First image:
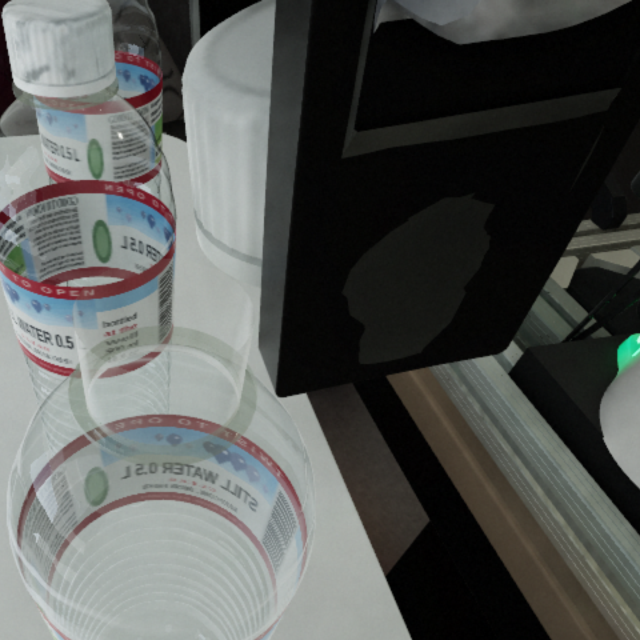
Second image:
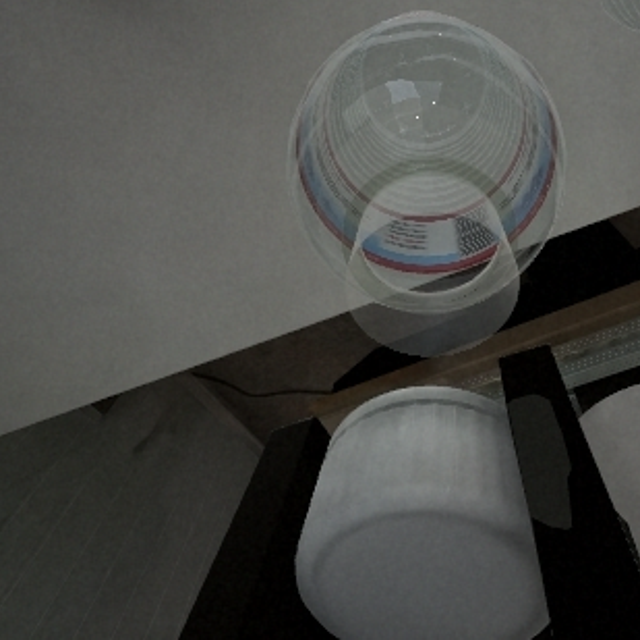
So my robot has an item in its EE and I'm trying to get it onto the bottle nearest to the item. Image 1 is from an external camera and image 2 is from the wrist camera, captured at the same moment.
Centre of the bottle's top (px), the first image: x=163, y=385
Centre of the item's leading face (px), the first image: x=331, y=207
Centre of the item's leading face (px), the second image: x=433, y=474
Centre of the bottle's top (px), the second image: x=430, y=245
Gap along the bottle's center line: 0.0293 m
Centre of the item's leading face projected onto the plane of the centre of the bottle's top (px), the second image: x=428, y=328
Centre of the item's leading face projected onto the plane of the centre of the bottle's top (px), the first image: x=277, y=407
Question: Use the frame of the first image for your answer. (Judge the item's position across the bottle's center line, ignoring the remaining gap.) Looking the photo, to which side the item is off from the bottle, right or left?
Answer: Right
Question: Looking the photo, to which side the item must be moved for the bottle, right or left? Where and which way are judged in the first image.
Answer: Left
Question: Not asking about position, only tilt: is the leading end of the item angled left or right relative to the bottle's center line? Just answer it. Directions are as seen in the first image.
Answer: Right
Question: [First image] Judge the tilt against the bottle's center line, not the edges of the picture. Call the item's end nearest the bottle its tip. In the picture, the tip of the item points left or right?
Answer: right
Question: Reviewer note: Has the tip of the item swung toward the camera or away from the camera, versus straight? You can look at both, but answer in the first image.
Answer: The tip has swung 2° away from the camera.
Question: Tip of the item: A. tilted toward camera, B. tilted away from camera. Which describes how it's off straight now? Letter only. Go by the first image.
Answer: B
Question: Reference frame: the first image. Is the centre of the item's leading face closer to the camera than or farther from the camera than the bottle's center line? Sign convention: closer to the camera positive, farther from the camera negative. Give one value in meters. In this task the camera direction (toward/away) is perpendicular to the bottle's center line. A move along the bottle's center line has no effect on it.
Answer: 0.0018
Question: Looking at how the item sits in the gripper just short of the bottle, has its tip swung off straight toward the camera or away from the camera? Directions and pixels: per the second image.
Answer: Its tip has swung 10° away from the camera.
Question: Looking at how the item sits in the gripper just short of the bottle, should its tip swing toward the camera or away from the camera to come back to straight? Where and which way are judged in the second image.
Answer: Its tip should swing 10° toward the camera.
